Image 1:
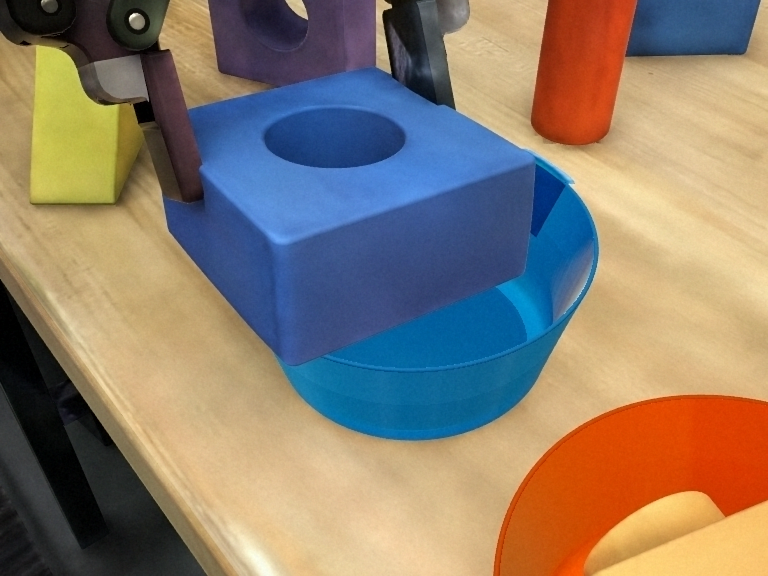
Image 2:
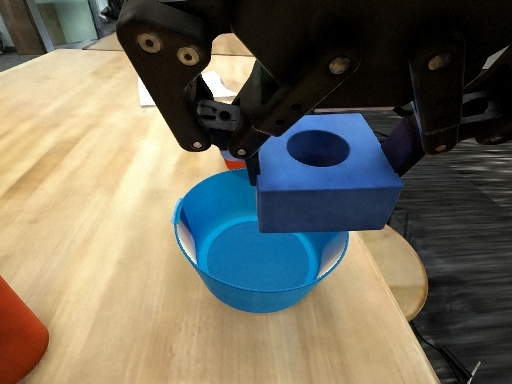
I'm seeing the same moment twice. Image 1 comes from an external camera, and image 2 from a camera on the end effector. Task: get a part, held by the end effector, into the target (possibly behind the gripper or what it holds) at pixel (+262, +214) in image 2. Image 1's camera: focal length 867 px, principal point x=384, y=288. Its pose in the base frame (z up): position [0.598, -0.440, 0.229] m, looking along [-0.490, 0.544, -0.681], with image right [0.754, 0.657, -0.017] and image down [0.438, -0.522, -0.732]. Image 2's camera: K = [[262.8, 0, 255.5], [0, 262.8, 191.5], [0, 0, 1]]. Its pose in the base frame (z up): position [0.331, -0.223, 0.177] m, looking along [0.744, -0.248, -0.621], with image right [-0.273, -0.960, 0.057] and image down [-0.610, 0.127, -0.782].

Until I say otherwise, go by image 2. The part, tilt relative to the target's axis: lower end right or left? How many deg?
4° right

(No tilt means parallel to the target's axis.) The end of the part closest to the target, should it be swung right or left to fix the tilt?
It should be swung left.

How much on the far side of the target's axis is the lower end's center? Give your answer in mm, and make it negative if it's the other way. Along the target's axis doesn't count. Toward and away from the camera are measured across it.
17.5

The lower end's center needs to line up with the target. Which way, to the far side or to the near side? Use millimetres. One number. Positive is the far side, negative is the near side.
-17.5

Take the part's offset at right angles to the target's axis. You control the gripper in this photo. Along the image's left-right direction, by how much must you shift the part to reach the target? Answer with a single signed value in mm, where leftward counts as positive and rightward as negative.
+29.6 mm

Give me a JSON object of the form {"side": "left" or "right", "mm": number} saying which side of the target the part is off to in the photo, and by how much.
{"side": "right", "mm": 29.6}

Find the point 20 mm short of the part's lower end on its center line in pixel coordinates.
x=313, y=167

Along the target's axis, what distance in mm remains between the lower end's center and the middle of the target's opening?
15.7 mm

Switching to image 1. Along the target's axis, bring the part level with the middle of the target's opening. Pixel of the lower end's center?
x=344, y=292

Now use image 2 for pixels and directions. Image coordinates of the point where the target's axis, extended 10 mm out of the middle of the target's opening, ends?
x=263, y=204

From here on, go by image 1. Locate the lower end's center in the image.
x=341, y=253

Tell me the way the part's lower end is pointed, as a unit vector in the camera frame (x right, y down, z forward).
[0.00, 0.81, 0.58]

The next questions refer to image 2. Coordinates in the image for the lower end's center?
x=309, y=189

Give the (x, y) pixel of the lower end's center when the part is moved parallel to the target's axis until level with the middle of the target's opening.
x=306, y=206

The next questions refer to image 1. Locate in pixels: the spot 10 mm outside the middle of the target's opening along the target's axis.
x=411, y=210

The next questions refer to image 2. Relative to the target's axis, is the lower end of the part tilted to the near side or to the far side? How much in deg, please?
7° to the far side

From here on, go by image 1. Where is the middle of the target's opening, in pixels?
x=411, y=234

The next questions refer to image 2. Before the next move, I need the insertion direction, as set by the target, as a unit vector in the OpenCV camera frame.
[-0.06, 0.78, 0.62]

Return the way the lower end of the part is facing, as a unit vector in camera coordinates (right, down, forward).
[0.03, 0.72, 0.70]
